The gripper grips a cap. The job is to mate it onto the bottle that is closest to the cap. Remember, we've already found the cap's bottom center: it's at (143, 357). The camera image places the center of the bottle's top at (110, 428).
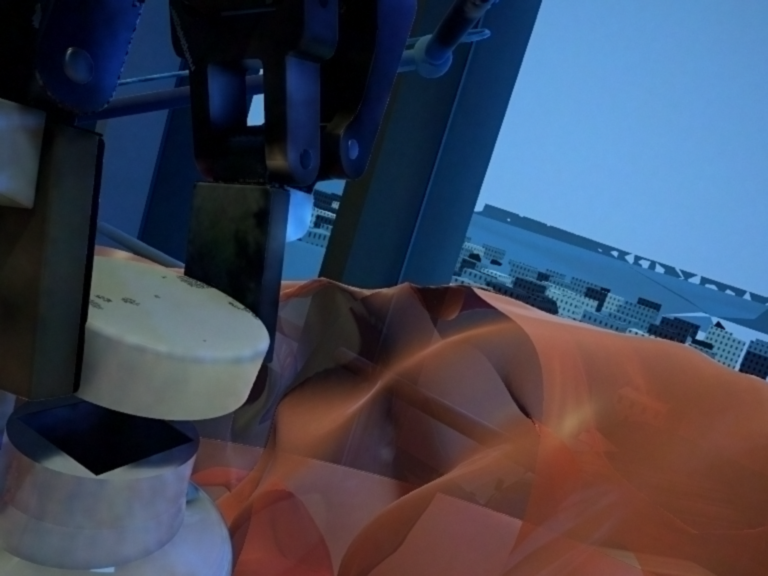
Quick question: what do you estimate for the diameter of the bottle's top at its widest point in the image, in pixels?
196
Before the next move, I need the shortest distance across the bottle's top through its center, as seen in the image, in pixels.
89
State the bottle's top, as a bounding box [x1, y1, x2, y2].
[5, 389, 200, 479]
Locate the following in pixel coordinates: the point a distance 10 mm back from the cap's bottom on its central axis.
(162, 308)
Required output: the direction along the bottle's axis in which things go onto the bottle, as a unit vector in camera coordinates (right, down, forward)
[-0.31, 0.94, 0.16]
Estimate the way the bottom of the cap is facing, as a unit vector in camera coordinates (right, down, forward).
[-0.40, 0.90, 0.18]
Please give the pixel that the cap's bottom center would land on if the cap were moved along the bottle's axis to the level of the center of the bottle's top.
(127, 422)
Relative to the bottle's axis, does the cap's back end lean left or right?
Right
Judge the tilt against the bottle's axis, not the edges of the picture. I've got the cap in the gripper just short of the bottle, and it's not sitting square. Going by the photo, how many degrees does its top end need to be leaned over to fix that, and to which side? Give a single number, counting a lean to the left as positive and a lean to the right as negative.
5°
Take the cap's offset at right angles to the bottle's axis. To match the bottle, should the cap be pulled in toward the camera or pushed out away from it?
Pulled in
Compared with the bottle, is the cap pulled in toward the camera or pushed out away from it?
Pushed out
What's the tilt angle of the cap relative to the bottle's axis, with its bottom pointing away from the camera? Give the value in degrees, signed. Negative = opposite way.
+3
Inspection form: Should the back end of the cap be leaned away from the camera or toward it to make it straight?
The back end should be leaned 3° away from the camera.
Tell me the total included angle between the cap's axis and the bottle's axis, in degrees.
6
